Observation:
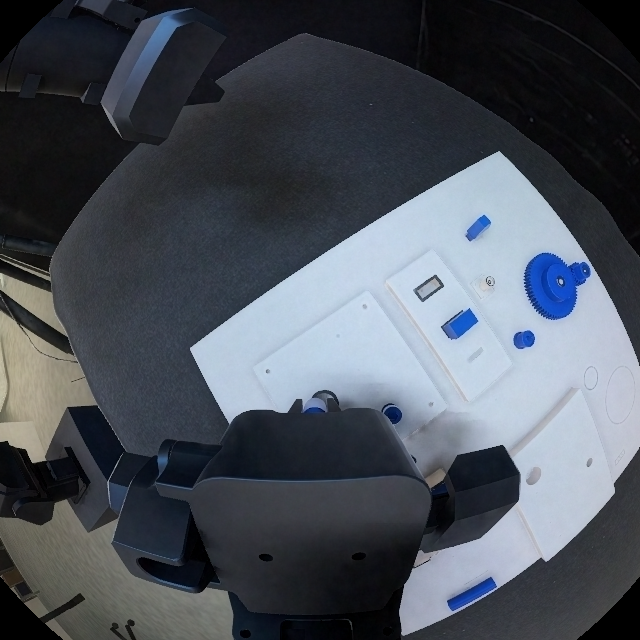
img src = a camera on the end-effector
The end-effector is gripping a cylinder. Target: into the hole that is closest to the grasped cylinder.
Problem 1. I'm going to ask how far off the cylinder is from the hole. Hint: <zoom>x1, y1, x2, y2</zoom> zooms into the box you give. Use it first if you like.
<zoom>270, 370, 370, 470</zoom>
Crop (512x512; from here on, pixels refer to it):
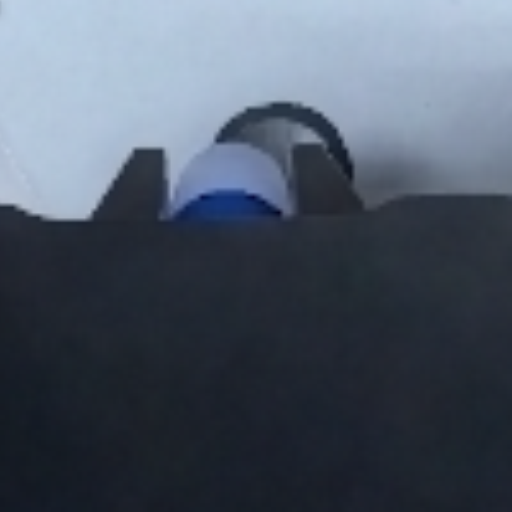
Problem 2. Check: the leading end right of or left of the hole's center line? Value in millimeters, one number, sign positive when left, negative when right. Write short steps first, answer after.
Leading end at (231, 196), hole at (277, 176)
Gap along the axis ≈ 4.4 mm
Pushed straight in, it lands at (236, 192)
Its miss has a component of 41.6 px left
Scale that way ≈ 6.77 px/mm
Offset = 41.6 / 6.77 = 6.1 mm
Answer: 6.1
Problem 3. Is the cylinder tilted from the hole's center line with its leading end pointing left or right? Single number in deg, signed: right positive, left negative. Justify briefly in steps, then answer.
Leading end at (231, 196)
10 mm back along its center line: (230, 207)
If it were straight, that would be at (220, 206)
The difference has a component of 10.4 px right
At about 7.22 px/mm, that's 10.4 / 7.22 = 1.4 mm
Its rear end leans asin(1.4 / 10) = 8° that way, so its leading end points left
Answer: -8
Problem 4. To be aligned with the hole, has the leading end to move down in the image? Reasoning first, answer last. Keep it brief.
Leading end at (231, 196), hole at (277, 176)
Gap along the axis ≈ 4.4 mm
Pushed straight in, it lands at (236, 192)
Its miss has a component of 16.7 px down in the image
Scale that way ≈ 6.67 px/mm
Offset = 16.7 / 6.67 = 2.5 mm
Answer: No
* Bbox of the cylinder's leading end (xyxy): [175, 142, 287, 250]
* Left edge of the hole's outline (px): (219, 175)
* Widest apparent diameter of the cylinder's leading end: 113 px
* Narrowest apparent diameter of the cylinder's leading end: 109 px
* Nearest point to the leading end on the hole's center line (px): (274, 180)
